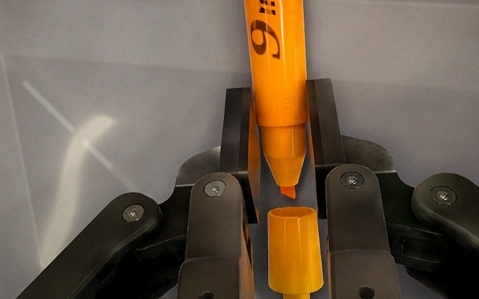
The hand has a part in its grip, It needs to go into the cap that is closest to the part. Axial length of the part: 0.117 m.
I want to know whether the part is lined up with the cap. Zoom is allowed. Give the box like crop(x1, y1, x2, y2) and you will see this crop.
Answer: crop(220, 90, 370, 240)
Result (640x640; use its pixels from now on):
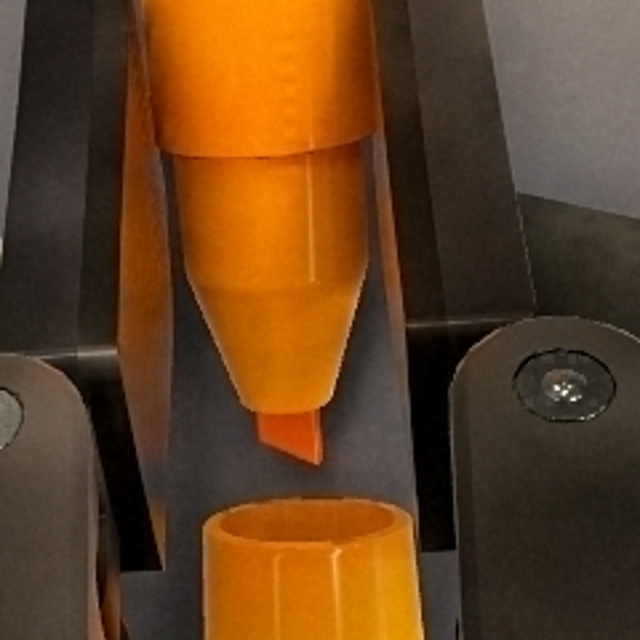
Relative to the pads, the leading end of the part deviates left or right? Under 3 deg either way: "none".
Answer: none
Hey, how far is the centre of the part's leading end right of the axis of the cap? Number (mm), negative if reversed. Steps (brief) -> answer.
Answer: Leading end at (298, 461), cap at (307, 520)
Gap along the axis ≈ 4.2 mm
Pushed straight in, it lands at (301, 514)
Its miss has a component of 5.0 px left
Scale that way ≈ 12.94 px/mm
Offset = 5.0 / 12.94 = 0.4 mm
Final answer: -0.4
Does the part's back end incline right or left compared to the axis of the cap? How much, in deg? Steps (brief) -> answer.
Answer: Leading end at (298, 461)
30 mm back along its center line: (270, 83)
If it were straight, that would be at (277, 77)
The difference has a component of 7.4 px left
At about 13.34 px/mm, that's 7.4 / 13.34 = 0.6 mm
Its back end leans asin(0.6 / 30) = 1° that way, so its leading end points right
Final answer: Left, 1 deg
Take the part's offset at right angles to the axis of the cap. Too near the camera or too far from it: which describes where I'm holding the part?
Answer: Too far from it.
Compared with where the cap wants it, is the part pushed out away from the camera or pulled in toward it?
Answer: Pushed out
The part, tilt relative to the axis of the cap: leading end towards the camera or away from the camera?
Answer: Away
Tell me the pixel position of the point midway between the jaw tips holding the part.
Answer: (261, 81)
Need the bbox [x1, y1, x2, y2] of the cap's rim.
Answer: [219, 500, 395, 542]
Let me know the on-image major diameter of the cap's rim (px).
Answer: 176 px
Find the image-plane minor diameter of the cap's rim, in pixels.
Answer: 42 px
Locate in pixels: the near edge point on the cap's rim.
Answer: (308, 542)
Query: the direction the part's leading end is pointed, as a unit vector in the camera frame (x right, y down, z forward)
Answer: [0.10, 0.96, 0.25]
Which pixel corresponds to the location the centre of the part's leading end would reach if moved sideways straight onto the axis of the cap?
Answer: (304, 466)
